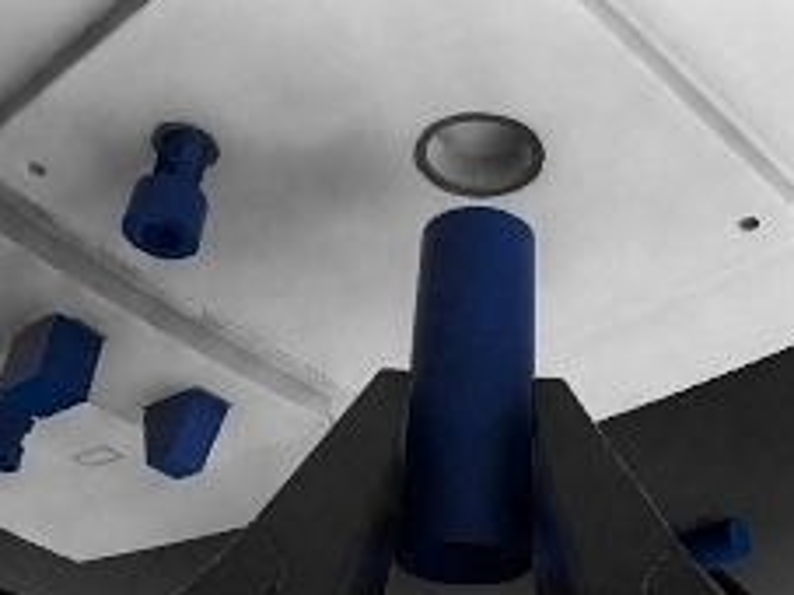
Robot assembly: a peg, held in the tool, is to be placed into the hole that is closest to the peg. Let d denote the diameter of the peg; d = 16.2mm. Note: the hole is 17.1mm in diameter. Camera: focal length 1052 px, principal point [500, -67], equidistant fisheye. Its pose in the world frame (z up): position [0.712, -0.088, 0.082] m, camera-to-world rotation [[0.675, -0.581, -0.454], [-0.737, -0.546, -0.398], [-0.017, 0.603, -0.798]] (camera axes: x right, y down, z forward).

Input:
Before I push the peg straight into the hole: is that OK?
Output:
Not yet. Move the peg 0.0074 m away from the viewer. Then slide it straight in.

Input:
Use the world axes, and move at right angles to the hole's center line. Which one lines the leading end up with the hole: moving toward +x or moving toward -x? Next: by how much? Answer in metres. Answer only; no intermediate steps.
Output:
-x, 0.0059 m

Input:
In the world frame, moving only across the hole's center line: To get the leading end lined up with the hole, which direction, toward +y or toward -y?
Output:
-y

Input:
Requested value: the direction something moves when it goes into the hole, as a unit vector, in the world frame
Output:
[0.00, 0.00, -1.00]

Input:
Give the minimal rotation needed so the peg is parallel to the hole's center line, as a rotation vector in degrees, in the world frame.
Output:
[0, 1, 0]

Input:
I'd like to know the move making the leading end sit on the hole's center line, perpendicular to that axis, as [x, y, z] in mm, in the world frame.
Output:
[-5.9, -4.5, 0.0]
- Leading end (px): [478, 237]
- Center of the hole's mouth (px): [479, 156]
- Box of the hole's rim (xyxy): [426, 120, 532, 189]
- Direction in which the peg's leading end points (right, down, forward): [0.03, -0.61, 0.79]
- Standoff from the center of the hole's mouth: 0.0217 m
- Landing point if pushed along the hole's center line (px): [482, 126]
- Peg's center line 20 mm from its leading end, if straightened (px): [474, 358]
